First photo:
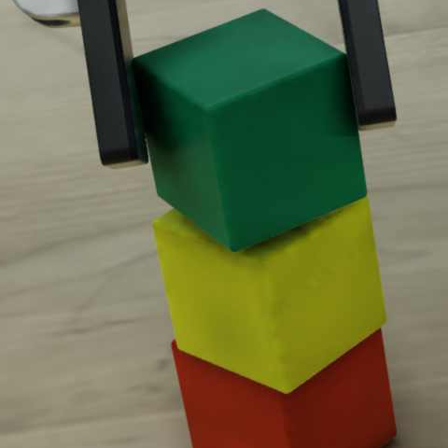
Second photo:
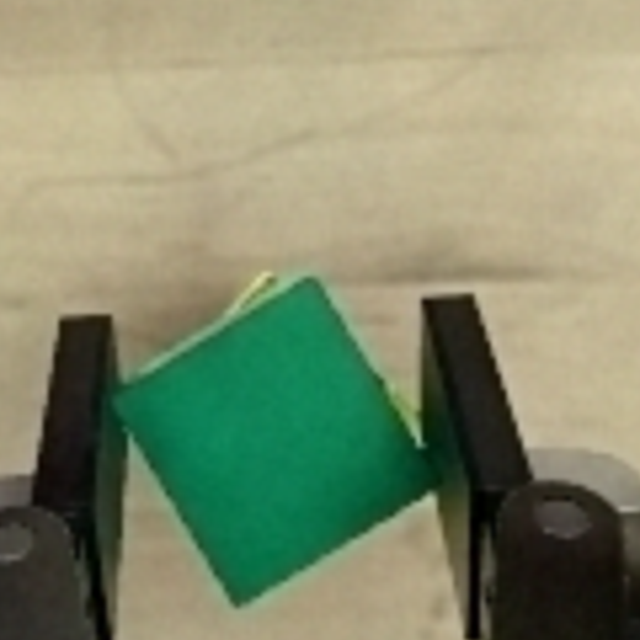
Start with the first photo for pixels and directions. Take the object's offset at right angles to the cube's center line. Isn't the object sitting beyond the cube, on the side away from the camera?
No
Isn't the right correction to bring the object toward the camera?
No
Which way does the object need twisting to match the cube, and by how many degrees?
Counterclockwise, 16°
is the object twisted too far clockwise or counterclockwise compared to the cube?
clockwise
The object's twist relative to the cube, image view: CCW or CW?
CW
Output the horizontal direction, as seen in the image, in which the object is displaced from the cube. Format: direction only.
right
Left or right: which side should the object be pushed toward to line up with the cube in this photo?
left
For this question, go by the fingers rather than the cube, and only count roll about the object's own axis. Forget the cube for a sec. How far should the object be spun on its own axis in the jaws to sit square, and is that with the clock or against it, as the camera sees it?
28 degrees with the clock
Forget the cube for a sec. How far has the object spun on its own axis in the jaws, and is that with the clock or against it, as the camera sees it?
28 degrees against the clock
